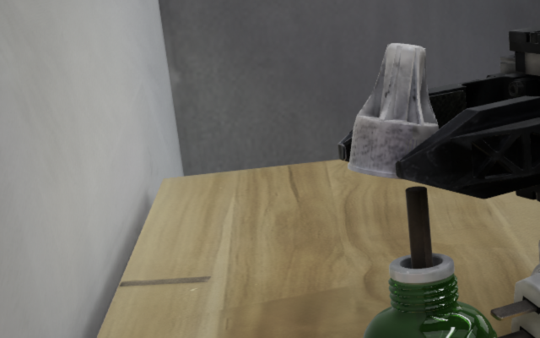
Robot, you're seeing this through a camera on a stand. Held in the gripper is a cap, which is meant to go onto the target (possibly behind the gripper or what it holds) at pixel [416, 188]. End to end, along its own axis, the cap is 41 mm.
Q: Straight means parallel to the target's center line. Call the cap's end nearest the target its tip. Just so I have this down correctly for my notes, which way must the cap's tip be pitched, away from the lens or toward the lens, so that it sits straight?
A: Away
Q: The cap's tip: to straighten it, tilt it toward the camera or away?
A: Away, by 6.4°.
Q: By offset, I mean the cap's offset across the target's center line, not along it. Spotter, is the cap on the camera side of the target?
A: Yes
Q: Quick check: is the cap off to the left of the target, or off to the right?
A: It's off to the left.
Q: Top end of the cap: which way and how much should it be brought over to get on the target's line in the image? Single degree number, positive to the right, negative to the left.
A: -12.1°
